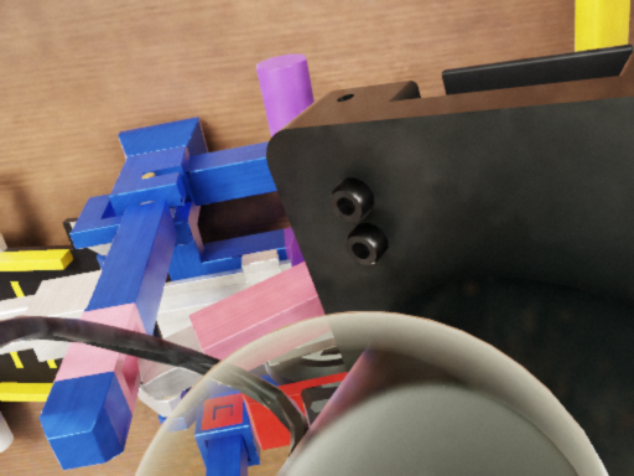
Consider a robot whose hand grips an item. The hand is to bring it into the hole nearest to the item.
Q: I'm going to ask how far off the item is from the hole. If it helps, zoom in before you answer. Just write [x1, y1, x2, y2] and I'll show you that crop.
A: [30, 166, 340, 476]
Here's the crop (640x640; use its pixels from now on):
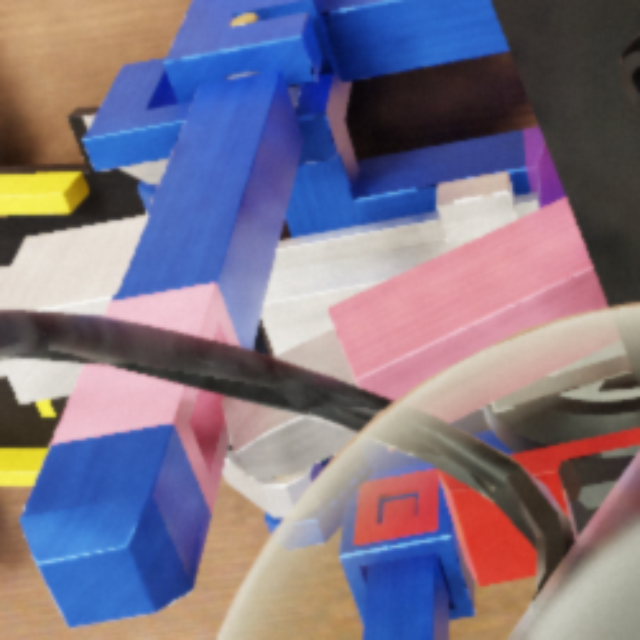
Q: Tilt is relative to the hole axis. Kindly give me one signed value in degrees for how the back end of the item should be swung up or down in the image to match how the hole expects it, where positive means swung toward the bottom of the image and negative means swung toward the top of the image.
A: +15°
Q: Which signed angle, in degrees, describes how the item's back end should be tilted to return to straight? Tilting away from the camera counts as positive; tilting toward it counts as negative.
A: -10°
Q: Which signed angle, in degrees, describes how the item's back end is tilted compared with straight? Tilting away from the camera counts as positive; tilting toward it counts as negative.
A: +10°
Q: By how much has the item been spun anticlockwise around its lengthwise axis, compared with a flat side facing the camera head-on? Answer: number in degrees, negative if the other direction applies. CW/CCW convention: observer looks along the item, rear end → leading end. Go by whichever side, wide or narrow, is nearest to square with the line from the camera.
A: 35
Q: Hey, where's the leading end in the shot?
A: x=233, y=438
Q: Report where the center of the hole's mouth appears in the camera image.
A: x=213, y=394
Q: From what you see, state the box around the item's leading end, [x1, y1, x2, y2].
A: [217, 393, 249, 485]
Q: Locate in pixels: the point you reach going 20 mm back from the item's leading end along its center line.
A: x=416, y=350
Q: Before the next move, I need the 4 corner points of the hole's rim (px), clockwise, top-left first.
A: x=216, y=321, x=234, y=370, x=209, y=473, x=188, y=421
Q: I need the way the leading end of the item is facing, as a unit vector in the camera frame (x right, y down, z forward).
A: [-0.89, 0.41, -0.19]
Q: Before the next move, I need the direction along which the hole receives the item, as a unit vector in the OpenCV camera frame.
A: [-0.98, 0.18, 0.02]
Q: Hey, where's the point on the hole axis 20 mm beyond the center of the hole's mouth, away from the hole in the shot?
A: x=405, y=359
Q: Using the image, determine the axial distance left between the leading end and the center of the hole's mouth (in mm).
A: 2.2
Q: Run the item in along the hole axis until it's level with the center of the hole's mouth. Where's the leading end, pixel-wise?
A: x=211, y=442
